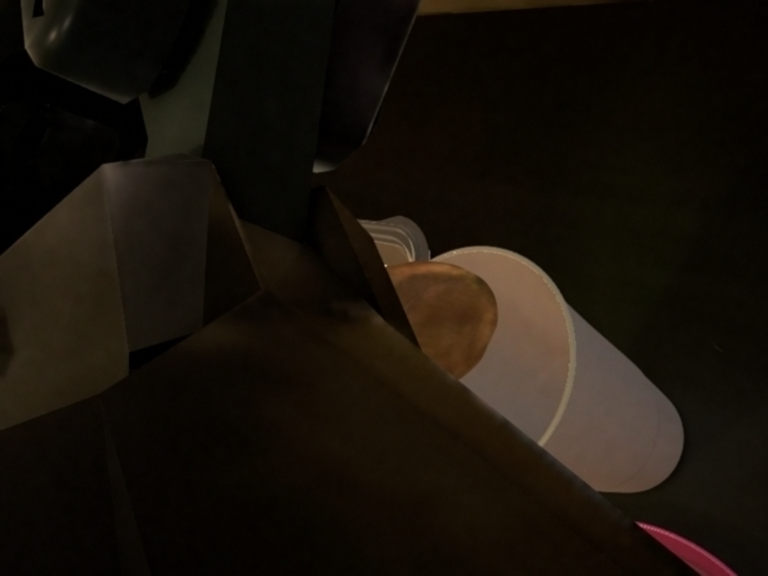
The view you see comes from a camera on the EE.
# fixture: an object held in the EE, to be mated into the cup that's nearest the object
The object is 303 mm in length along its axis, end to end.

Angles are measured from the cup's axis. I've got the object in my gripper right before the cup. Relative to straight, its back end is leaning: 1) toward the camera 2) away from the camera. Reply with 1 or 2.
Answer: 1
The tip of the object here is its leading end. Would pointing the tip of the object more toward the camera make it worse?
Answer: No
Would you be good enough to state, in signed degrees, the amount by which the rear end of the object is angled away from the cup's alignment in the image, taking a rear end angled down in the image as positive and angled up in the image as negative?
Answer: +8°
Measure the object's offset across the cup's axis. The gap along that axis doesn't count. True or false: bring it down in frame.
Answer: True
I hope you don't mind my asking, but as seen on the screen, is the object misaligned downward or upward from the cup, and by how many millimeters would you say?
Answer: Upward, 12 mm
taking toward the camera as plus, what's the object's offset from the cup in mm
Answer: +12 mm
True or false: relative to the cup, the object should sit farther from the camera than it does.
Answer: True
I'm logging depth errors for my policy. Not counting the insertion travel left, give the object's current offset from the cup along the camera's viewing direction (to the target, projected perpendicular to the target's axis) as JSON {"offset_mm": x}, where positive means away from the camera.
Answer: {"offset_mm": -12}
